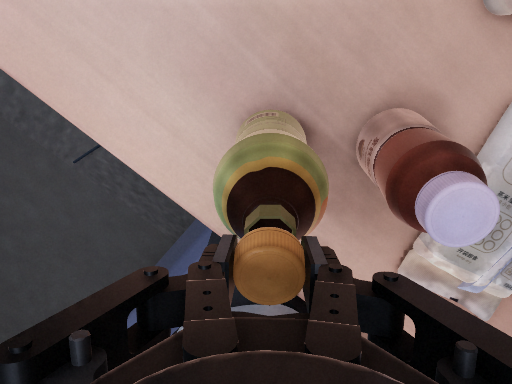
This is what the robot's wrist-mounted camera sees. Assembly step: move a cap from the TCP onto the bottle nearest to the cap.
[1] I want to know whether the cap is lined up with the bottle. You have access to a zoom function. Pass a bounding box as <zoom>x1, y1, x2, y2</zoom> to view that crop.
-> <zoom>180, 170, 310, 300</zoom>
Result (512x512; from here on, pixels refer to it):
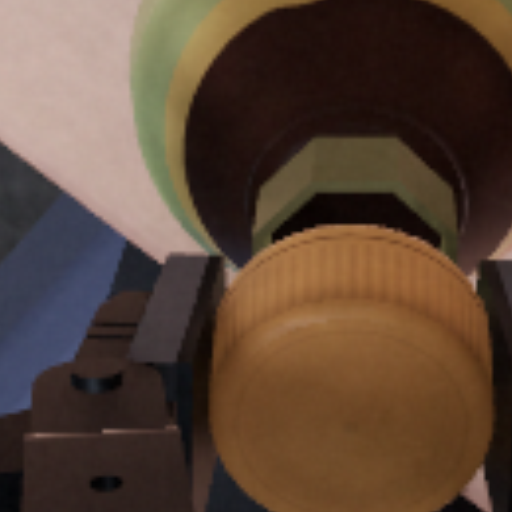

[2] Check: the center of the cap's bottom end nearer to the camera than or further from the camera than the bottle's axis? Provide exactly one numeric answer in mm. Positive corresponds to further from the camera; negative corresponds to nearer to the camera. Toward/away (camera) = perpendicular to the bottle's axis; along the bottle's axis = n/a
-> +3

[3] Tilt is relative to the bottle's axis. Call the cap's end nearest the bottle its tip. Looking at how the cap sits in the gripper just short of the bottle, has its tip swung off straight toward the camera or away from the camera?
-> Its tip has swung 3° toward the camera.

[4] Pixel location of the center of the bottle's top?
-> [355, 274]

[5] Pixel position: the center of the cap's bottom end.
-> [351, 338]

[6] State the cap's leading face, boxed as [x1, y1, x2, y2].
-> [214, 219, 489, 449]

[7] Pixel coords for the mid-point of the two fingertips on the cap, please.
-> [350, 353]

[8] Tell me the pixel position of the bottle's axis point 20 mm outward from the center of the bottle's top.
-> [354, 364]

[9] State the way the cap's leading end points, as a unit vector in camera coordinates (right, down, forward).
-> [0.04, -0.43, 0.90]

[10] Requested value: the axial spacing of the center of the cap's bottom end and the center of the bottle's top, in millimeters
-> 10 mm

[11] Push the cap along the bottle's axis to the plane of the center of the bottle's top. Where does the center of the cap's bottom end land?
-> [352, 296]
